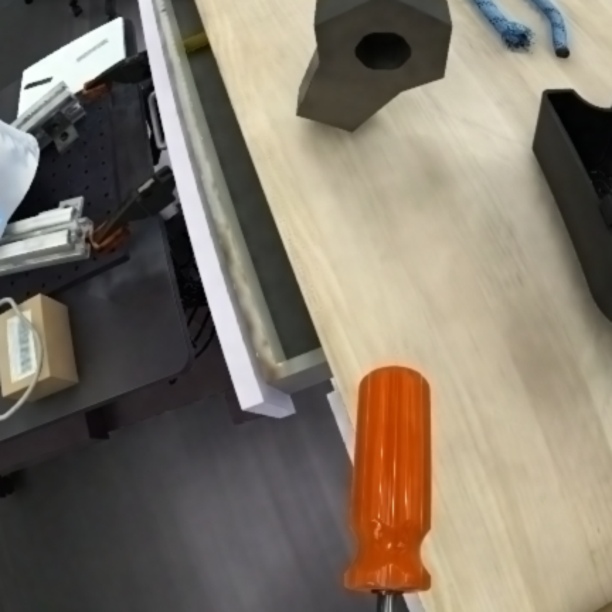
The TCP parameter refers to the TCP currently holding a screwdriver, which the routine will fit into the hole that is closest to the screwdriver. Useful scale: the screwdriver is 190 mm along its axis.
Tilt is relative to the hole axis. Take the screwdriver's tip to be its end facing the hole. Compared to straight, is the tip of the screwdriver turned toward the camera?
No

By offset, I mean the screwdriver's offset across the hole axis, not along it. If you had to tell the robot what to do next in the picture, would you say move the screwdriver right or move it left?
I'd say move it left.

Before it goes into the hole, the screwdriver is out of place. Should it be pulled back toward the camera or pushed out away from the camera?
Pushed out

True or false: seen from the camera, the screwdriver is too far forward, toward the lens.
True
